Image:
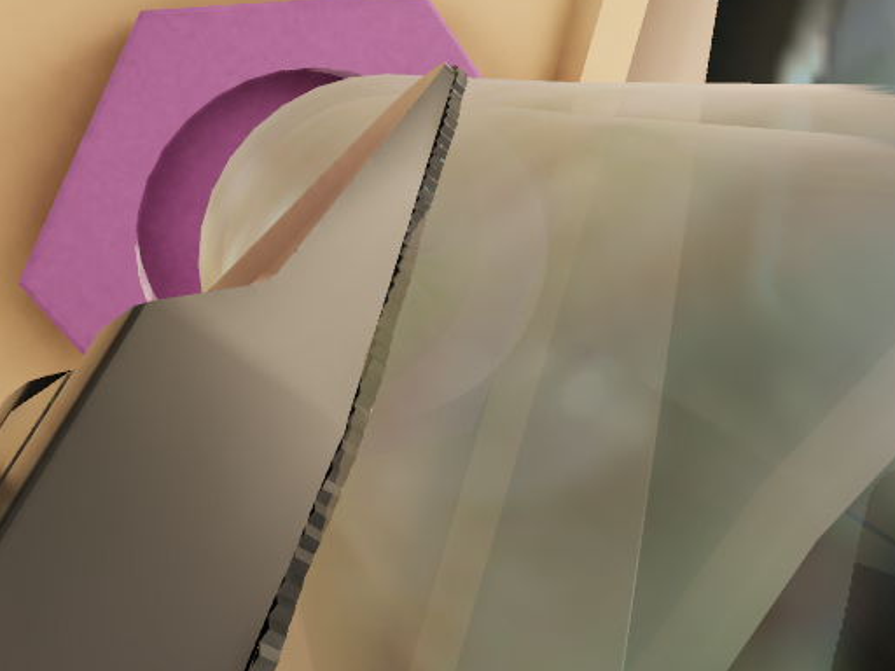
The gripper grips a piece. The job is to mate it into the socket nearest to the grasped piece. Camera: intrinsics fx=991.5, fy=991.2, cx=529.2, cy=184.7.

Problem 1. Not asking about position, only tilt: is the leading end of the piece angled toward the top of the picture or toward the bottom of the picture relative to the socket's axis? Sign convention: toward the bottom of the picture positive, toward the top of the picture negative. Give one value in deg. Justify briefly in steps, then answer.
Leading end at [386, 253]
50 mm back along its center line: [485, 337]
If it were straight, that would be at [479, 317]
The difference has a component of 21.2 px toward the bottom of the picture
At about 8.07 px/mm, that's 21.2 / 8.07 = 2.6 mm
Its back end leans asin(2.6 / 50) = 3° that way, so its leading end points toward the top of the picture
Final answer: -3
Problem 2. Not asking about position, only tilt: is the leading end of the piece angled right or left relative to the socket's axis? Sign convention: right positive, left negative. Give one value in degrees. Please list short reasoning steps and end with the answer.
Leading end at [386, 253]
50 mm back along its center line: [485, 337]
If it were straight, that would be at [479, 317]
The difference has a component of 5.9 px right
At about 7.84 px/mm, that's 5.9 / 7.84 = 0.8 mm
Its back end leans asin(0.8 / 50) = 1° that way, so its leading end points left
Final answer: -1
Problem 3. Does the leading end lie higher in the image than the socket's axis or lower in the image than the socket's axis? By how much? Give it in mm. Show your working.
Leading end at [386, 253], socket at [318, 238]
Gap along the axis ≈ 27.2 mm
Pushed straight in, it lands at [354, 231]
Its miss has a component of 5.3 px toward the top of the picture
Scale that way ≈ 5.15 px/mm
Offset = 5.3 / 5.15 = 1.0 mm
Final answer: Higher, 1.0 mm
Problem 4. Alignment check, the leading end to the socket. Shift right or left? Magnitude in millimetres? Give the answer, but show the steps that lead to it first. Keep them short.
Leading end at [386, 253], socket at [318, 238]
Gap along the axis ≈ 27.2 mm
Pushed straight in, it lands at [354, 231]
Its miss has a component of 35.7 px right
Scale that way ≈ 5.22 px/mm
Offset = 35.7 / 5.22 = 6.8 mm
Final answer: Left, 6.8 mm
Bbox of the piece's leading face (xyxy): [199, 74, 549, 424]
